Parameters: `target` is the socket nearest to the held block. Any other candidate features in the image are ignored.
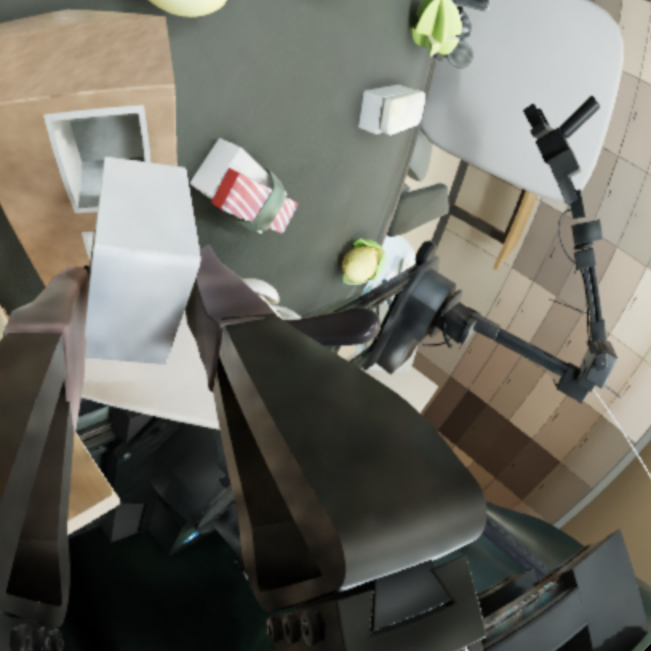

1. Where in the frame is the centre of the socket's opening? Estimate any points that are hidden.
(104, 166)

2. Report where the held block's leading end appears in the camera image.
(134, 216)

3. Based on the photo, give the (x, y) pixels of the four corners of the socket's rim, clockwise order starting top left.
(49, 121), (140, 112), (149, 203), (76, 208)

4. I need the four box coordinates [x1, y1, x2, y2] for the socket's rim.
[49, 112, 149, 208]

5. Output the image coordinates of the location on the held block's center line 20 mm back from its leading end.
(134, 264)

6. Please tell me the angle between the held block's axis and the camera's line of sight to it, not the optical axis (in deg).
37

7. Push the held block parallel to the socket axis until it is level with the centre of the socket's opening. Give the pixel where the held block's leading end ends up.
(133, 166)

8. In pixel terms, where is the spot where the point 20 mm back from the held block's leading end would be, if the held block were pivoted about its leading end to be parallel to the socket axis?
(136, 278)

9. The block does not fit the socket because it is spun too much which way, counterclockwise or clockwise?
clockwise

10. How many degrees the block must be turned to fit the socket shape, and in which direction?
14° counterclockwise

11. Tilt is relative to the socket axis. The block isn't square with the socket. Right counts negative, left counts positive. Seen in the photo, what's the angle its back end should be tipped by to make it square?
-2°

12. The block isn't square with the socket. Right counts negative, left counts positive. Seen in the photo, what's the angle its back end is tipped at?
2°

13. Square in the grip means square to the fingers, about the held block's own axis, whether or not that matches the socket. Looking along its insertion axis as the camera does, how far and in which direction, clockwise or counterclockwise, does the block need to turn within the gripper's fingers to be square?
It needs to turn 10° counterclockwise in the fingers.

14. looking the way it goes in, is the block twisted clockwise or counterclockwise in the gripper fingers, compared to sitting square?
clockwise

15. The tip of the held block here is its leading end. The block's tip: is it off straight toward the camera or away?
Away, by 17°.

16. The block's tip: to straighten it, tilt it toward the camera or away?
Toward, by 17°.
